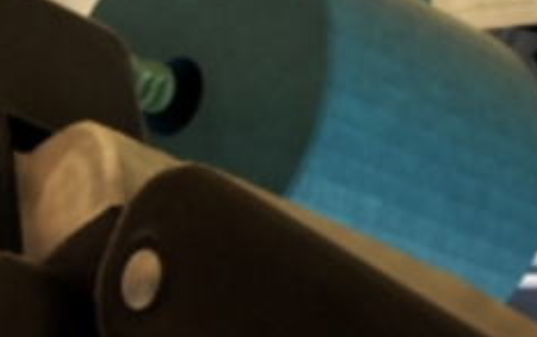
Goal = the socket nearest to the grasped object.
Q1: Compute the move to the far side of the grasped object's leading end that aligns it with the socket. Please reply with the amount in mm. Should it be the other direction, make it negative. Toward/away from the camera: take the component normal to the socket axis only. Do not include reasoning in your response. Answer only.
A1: +2.9
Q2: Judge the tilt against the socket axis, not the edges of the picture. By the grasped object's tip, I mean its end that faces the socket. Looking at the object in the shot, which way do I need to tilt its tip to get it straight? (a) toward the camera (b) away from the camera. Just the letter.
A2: a
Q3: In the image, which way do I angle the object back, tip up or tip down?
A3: Tip down
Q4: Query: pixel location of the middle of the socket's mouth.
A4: [172, 96]
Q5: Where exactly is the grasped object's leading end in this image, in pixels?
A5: [157, 88]
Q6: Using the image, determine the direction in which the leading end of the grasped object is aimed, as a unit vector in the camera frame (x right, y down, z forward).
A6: [0.79, 0.20, 0.58]
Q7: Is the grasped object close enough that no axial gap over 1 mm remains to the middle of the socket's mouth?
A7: no
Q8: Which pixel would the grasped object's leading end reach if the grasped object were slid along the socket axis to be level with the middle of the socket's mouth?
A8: [188, 100]
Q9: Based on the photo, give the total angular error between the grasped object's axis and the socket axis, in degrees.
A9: 7
